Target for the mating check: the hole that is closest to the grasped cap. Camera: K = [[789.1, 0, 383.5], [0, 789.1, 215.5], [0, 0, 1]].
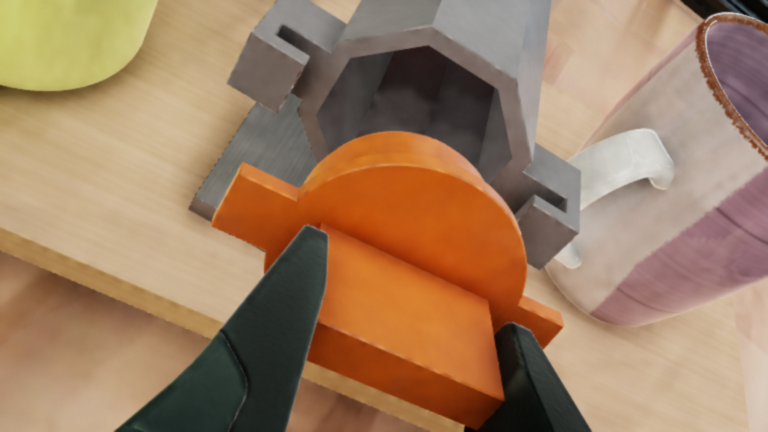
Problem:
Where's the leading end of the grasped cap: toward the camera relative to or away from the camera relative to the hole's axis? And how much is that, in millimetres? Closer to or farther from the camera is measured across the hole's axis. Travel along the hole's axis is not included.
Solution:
Away, 4.6 mm

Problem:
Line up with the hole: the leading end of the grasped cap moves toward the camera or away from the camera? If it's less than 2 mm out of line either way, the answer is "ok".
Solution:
Toward
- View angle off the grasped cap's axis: 32.7°
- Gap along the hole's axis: 20.3 mm
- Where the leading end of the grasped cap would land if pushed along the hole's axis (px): [412, 155]
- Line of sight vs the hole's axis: 33.6°

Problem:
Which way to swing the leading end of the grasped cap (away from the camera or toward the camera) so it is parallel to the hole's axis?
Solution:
Toward

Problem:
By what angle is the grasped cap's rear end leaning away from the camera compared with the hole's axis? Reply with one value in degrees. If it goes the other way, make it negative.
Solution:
-8.0
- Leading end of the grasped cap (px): [394, 210]
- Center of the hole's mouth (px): [412, 136]
